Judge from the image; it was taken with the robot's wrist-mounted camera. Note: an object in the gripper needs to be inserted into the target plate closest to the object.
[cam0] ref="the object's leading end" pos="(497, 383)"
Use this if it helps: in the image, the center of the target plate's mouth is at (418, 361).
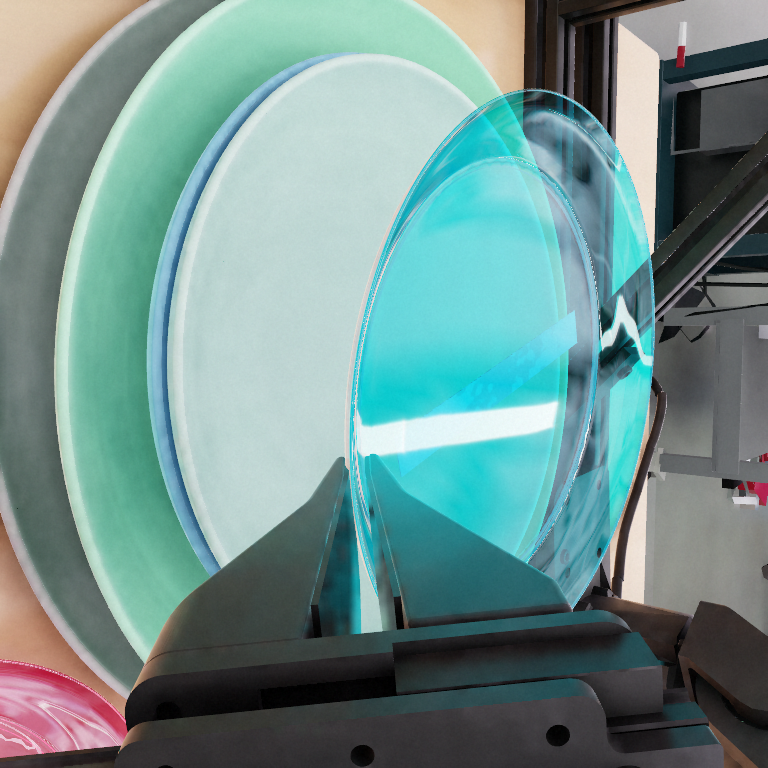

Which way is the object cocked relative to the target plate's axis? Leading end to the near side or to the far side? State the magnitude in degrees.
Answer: 0°
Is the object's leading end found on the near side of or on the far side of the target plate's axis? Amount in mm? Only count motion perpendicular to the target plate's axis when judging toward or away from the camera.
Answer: 18 mm to the near side
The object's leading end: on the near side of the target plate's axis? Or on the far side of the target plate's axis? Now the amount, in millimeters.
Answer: 18 mm to the near side
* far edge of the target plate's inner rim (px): (551, 368)
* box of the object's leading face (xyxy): [347, 154, 596, 605]
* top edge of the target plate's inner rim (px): (428, 74)
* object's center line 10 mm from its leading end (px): (528, 388)
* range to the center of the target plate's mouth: 27.1 cm
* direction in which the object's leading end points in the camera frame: [-0.77, -0.12, 0.63]
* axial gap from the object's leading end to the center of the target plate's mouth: 42 mm
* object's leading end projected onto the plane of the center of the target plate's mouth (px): (384, 378)
